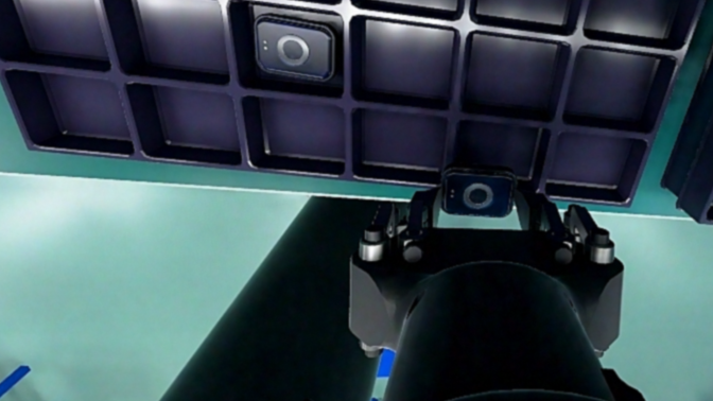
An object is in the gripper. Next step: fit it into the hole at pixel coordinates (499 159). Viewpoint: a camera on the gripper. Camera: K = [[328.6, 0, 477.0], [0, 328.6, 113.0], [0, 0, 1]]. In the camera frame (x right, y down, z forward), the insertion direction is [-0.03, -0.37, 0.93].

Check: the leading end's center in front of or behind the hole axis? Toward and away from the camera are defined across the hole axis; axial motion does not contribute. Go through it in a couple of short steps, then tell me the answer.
Leading end at [477, 187], hole at [499, 159]
Gap along the axis ≈ 13.0 mm
Pushed straight in, it lands at [477, 177]
Its miss has a component of 15.6 px away from the viewer
Scale that way ≈ 1.18 px/mm
Offset = 15.6 / 1.18 = 13.2 mm
Answer: Behind

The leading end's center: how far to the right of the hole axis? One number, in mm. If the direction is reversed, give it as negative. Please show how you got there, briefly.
Leading end at [477, 187], hole at [499, 159]
Gap along the axis ≈ 13.0 mm
Pushed straight in, it lands at [477, 177]
Its miss has a component of 23.9 px to the left
Scale that way ≈ 1.36 px/mm
Offset = 23.9 / 1.36 = 17.6 mm
Answer: -17.6

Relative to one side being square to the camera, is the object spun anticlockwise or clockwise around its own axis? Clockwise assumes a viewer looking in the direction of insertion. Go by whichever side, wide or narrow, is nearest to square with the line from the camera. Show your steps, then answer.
Across its leading end, its midline runs from [441, 184] to [513, 189]
Square to the camera, that would run from [441, 188] to [514, 185]
So it's rolled about 8° clockwise
Answer: Clockwise

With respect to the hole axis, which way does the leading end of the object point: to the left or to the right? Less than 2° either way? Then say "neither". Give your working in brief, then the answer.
Leading end at [477, 187]
10 mm back along its center line: [478, 195]
If it were straight, that would be at [478, 195]
The difference has a component of 0.0 px to the left
At about 1.48 px/mm, that's 0.0 / 1.48 = 0.0 mm
Its rear end leans asin(0.0 / 10) = 0° that way
Answer: neither

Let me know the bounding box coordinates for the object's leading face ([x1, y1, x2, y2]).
[440, 161, 515, 211]

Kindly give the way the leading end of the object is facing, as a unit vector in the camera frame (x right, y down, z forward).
[-0.02, -0.37, 0.93]

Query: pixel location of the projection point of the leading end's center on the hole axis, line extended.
[501, 168]
